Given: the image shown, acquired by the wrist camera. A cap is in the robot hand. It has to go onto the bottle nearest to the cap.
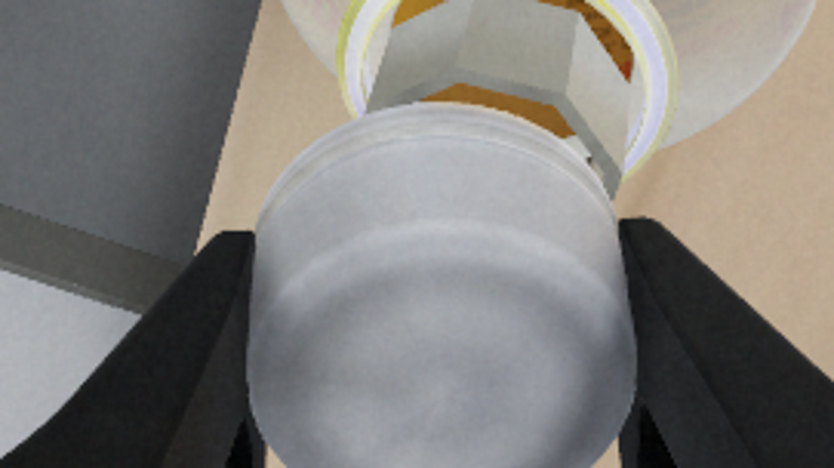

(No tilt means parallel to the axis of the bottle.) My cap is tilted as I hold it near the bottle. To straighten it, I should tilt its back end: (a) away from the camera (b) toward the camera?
a

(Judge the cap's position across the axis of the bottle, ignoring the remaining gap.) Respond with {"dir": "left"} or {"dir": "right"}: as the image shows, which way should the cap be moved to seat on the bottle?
{"dir": "right"}

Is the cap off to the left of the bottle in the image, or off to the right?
It's off to the left.

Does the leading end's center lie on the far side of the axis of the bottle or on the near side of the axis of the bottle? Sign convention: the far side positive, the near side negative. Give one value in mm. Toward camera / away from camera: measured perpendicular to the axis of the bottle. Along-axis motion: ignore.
1.1

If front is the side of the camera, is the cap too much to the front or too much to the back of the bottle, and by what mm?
Too much to the back, 1.1 mm.
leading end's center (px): (436, 259)
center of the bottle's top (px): (482, 182)
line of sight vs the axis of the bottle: 40°
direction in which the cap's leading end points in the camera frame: [-0.03, -0.53, 0.85]
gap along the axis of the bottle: 9.5 mm
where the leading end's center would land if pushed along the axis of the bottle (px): (454, 185)
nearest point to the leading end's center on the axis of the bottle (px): (466, 256)
